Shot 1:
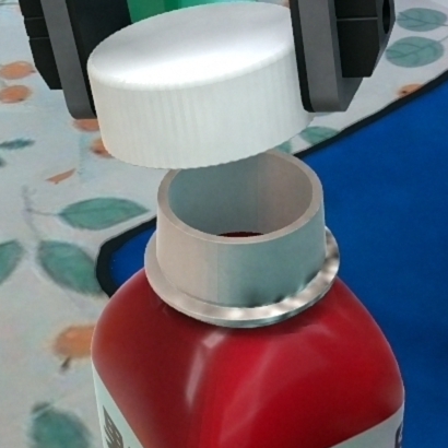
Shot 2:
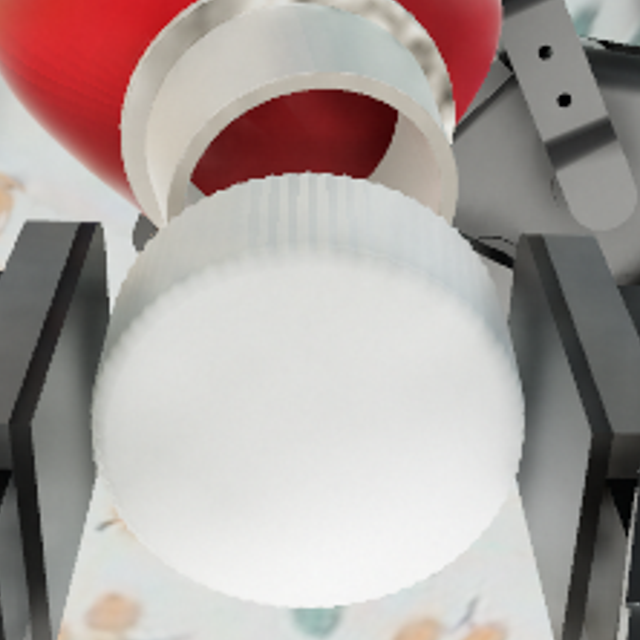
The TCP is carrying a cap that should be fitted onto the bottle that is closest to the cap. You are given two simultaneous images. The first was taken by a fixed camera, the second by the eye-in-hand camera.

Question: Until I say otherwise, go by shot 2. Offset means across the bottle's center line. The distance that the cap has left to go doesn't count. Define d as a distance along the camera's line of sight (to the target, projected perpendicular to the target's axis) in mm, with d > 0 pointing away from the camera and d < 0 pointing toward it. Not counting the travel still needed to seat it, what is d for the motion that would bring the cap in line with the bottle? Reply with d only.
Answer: -3.9
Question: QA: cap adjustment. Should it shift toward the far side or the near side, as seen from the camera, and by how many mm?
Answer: Near side, 3.9 mm
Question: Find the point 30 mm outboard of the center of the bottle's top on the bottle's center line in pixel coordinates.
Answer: (372, 376)
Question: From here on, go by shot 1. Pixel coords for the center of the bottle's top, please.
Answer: (239, 190)
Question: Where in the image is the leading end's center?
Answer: (209, 121)
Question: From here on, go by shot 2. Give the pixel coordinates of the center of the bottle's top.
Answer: (315, 208)
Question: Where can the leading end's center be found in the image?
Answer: (309, 355)
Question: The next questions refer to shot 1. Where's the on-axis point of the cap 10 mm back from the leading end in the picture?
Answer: (200, 71)
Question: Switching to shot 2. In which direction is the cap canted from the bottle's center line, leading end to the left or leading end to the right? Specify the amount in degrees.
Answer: 8 degrees right
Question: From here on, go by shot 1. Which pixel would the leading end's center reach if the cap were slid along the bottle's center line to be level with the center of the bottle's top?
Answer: (212, 203)
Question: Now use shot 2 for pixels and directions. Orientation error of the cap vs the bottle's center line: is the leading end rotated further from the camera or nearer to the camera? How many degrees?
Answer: 10 degrees further
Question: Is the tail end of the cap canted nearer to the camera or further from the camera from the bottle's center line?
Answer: Nearer
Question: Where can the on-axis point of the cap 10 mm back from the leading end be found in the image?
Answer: (309, 408)
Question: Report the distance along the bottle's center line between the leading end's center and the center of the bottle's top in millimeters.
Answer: 19.5 mm
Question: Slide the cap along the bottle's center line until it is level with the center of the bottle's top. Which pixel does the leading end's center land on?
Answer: (279, 250)
